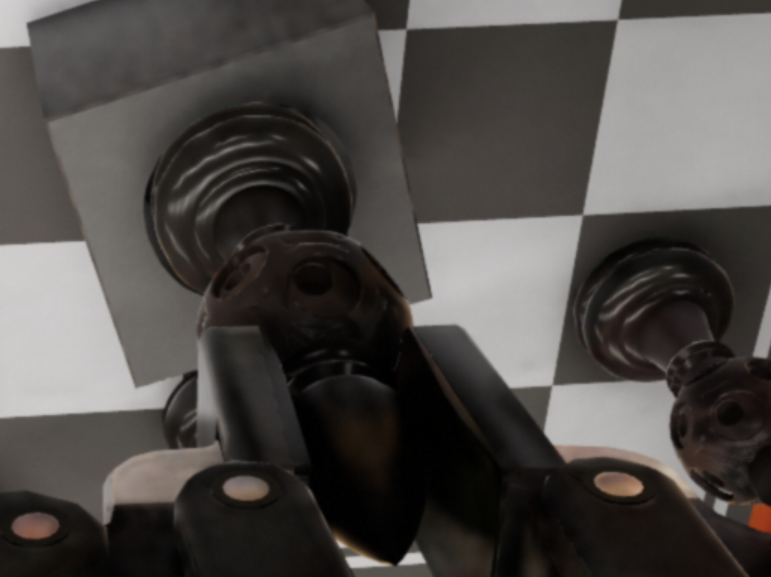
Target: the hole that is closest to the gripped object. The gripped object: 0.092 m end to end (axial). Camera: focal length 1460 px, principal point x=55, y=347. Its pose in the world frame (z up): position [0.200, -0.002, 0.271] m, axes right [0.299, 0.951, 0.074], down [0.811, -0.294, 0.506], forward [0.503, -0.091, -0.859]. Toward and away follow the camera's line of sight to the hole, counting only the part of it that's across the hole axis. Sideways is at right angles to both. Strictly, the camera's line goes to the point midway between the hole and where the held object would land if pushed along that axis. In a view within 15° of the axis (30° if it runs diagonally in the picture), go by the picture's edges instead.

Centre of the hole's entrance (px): x=250, y=206
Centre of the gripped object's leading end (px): x=242, y=191
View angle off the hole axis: 28 degrees
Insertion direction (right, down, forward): [-0.07, -0.51, 0.86]
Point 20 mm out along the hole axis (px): x=277, y=264
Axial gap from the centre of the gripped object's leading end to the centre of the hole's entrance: 4.8 mm
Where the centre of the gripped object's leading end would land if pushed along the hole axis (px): x=237, y=178
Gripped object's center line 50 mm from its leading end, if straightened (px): x=318, y=359

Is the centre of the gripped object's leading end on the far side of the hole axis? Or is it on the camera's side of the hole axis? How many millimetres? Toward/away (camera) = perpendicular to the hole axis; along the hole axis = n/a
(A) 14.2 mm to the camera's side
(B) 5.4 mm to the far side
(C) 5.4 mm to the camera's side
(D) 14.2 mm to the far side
C

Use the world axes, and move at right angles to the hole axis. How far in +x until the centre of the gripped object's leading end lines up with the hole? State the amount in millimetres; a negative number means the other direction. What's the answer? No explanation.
+5.4

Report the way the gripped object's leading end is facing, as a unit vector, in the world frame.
[0.02, 0.03, -1.00]

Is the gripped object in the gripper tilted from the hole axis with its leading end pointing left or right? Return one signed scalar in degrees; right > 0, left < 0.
+1

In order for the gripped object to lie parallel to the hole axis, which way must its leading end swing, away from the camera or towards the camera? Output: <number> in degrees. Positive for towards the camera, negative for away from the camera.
+1

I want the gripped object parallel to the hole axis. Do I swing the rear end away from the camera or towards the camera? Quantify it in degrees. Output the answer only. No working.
Away, 1 degree

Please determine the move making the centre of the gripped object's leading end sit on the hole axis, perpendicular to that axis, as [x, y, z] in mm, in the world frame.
[5.4, 0.9, 0.0]

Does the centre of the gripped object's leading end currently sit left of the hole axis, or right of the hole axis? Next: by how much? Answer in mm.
Left, 0.2 mm

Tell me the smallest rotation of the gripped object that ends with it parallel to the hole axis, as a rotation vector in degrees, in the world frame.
[-2, 1, 0]
